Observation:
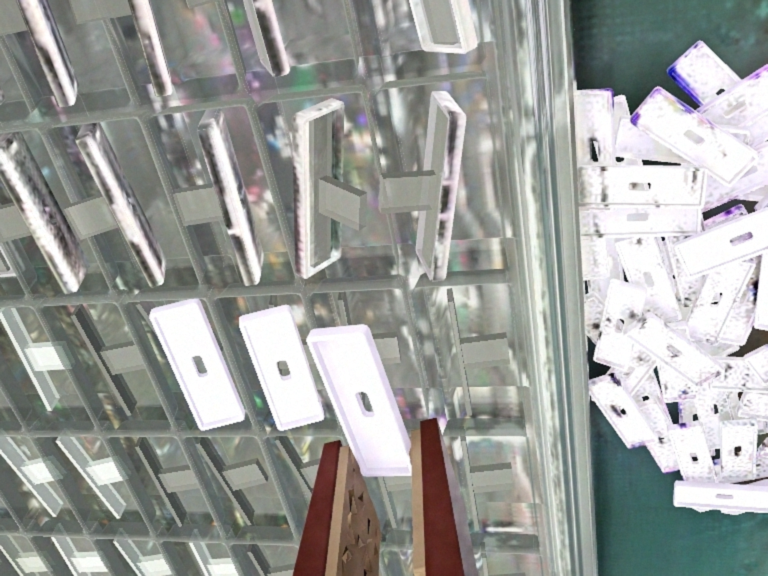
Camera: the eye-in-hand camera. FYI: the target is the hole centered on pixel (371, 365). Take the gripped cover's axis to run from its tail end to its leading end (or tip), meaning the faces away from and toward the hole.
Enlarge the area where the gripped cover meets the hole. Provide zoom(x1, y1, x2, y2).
zoom(300, 60, 740, 500)
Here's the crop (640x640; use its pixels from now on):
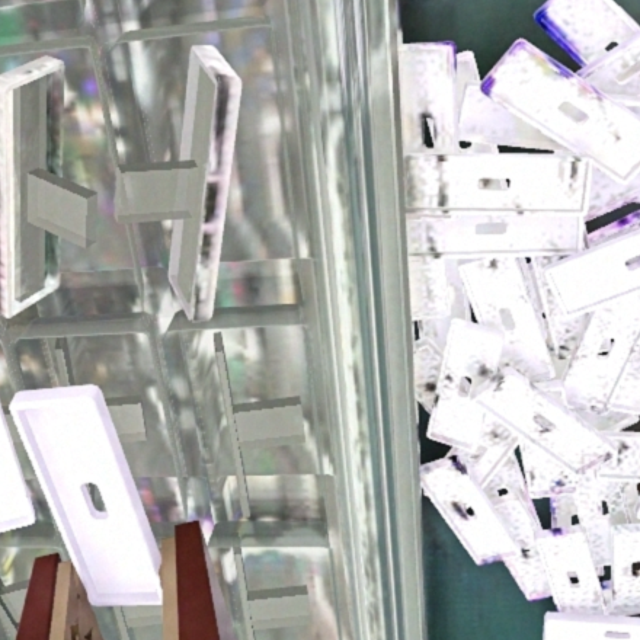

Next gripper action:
Tilt the gripped cover's tail end 4° to the right, pivoting on its leading end. Roll it 6° clockwise, as seen from its tail end. Move the gripped cover 12.1 mm away from the viewer. Then push it straight in.

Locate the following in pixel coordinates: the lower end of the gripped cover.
[97, 493]

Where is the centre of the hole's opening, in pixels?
[104, 444]

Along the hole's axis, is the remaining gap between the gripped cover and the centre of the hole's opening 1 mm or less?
No

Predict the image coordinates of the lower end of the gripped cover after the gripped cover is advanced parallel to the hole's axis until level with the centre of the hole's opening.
[128, 389]

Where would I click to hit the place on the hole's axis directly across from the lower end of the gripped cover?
[72, 550]
